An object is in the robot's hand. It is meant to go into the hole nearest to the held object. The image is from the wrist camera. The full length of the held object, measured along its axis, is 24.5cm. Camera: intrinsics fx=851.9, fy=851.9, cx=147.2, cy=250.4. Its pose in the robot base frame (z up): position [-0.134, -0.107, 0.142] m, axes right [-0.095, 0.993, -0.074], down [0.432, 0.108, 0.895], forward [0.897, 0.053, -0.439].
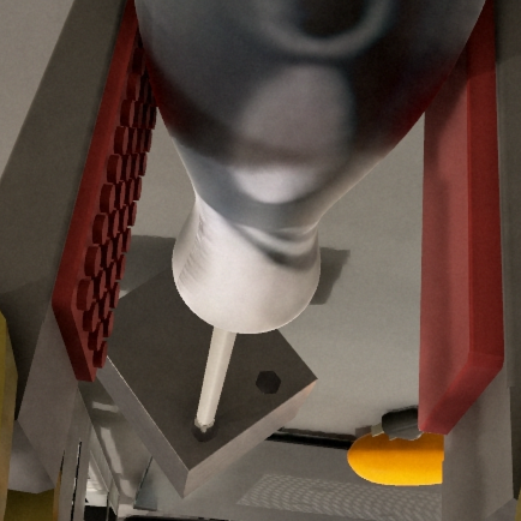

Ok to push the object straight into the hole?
Yes. It's lined up and straight, so guide it straight in.
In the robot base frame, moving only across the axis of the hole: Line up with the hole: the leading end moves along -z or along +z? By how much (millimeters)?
0.1 mm -z
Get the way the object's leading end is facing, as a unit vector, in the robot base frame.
[1.00, 0.10, 0.00]
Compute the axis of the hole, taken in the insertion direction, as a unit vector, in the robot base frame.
[1.00, 0.09, 0.00]
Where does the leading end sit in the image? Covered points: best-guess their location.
x=202, y=427
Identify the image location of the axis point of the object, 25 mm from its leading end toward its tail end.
x=207, y=406
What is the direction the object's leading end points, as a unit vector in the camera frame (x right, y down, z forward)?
[0.00, 0.44, 0.90]
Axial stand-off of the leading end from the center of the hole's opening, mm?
Can't tell exactly when looking along the axis: probably 0 to 7 mm. A side view would help.
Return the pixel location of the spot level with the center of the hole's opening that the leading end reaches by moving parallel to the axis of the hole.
x=202, y=427
